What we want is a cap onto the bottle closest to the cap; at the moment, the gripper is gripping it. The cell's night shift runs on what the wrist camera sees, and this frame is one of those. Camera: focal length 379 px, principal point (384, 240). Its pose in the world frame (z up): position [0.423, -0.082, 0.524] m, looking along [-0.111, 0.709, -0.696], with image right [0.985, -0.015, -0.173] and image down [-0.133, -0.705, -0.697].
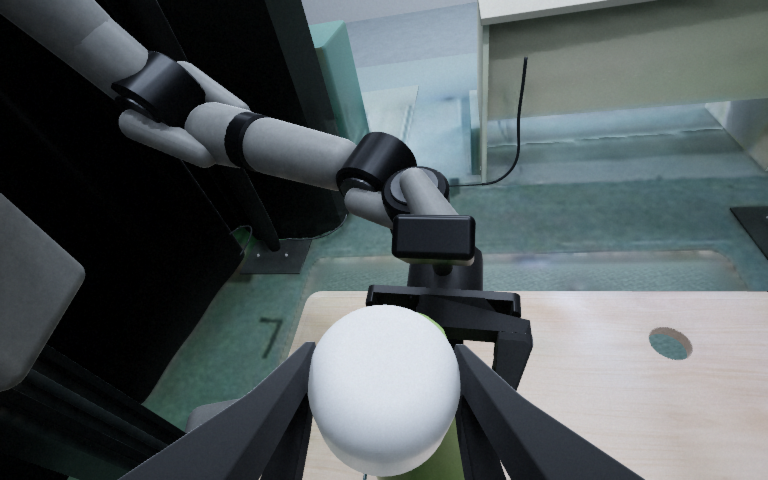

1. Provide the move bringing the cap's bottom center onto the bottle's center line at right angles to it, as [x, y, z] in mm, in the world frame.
[5.4, 20.4, 0.0]

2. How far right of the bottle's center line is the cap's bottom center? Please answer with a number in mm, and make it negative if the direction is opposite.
-10.9

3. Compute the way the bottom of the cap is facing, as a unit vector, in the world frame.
[-0.19, 0.09, -0.98]

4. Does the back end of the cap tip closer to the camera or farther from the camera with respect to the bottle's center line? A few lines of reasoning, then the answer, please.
Bottom at (383, 398)
30 mm back along its center line: (385, 361)
If it were straight, that would be at (363, 353)
The difference has a component of 14.5 px closer to the camera
At about 3.41 px/mm, that's 14.5 / 3.41 = 4.3 mm
Its back end leans asin(4.3 / 30) = 8° that way, so its bottom points farther from the camera
Answer: closer

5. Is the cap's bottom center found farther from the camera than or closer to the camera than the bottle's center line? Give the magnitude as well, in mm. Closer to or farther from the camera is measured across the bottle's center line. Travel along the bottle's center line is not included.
closer, 18.0 mm

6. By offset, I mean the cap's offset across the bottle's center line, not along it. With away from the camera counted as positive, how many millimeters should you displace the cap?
18.0 mm

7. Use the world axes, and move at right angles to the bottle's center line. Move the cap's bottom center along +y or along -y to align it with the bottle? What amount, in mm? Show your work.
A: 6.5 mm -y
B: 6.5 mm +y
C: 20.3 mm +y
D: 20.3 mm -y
Move right ≈ 10.9 mm, along [0.96, 0.28, 0.00]
Move farther from the camera ≈ 18.0 mm, along [-0.28, 0.96, 0.00]
y: 10.9 × 0.28 + 18.0 × 0.96 = 20.3 mm
Answer: C

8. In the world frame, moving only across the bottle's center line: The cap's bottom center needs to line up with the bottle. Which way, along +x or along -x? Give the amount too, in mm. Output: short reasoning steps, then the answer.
Move right ≈ 10.9 mm, along [0.96, 0.28, 0.00]
Move farther from the camera ≈ 18.0 mm, along [-0.28, 0.96, 0.00]
x: 10.9 × 0.96 + 18.0 × -0.28 = 5.4 mm
Answer: +x, 5.4 mm

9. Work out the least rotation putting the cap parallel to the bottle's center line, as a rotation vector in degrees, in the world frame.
[-5, -11, 0]

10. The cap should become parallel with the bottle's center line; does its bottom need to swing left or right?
right

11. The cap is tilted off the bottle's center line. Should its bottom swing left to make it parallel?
no
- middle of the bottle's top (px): (400, 352)
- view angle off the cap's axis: 17 degrees
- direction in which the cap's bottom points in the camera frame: [-0.02, 0.64, 0.77]
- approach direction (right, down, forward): [0.17, 0.70, 0.70]
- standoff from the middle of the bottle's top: 8.6 mm
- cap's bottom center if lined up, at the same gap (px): (397, 340)
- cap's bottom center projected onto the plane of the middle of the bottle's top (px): (387, 408)
